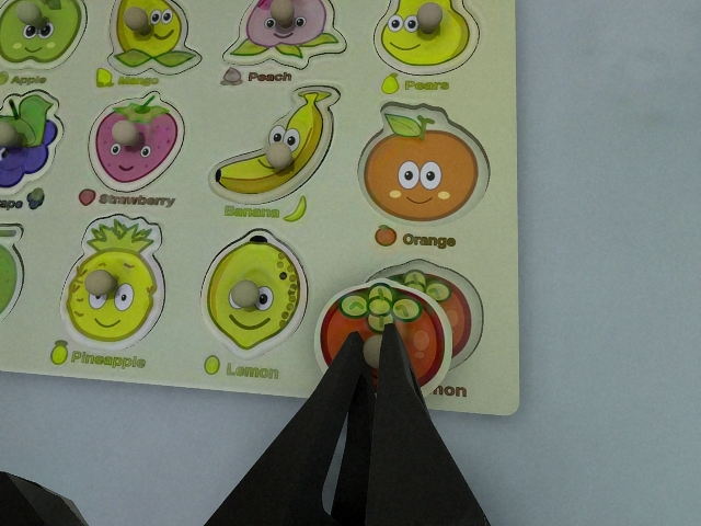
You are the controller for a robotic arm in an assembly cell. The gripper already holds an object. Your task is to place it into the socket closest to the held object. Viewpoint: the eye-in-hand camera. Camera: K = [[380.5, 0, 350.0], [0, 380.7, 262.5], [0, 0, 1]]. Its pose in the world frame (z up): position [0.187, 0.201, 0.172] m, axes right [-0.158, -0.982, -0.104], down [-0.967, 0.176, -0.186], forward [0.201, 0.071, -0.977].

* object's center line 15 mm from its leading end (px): (372, 345)
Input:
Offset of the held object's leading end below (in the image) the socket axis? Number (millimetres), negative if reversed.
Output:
9.3
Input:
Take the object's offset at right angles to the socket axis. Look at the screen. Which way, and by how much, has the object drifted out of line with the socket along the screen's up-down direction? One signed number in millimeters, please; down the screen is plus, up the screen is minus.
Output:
+9.3 mm
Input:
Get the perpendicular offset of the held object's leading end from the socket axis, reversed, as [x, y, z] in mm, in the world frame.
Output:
[6.8, -16.4, 0.0]
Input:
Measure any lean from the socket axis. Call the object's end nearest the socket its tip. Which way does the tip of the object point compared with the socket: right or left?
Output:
Right
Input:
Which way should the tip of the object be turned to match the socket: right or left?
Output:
Left
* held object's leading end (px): (381, 340)
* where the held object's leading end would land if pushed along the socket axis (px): (382, 339)
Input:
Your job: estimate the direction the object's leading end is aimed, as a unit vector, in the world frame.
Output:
[0.07, -0.21, -0.97]
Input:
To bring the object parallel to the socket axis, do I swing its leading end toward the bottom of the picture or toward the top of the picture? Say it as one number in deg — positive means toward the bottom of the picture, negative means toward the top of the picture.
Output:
6
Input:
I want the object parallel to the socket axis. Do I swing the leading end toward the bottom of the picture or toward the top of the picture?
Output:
down
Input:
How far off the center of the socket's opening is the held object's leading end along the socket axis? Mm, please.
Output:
Unclear from nearly end-on: probably 4 to 21 mm. A side view would settle it.
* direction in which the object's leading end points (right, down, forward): [0.30, 0.07, 0.95]
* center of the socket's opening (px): (417, 317)
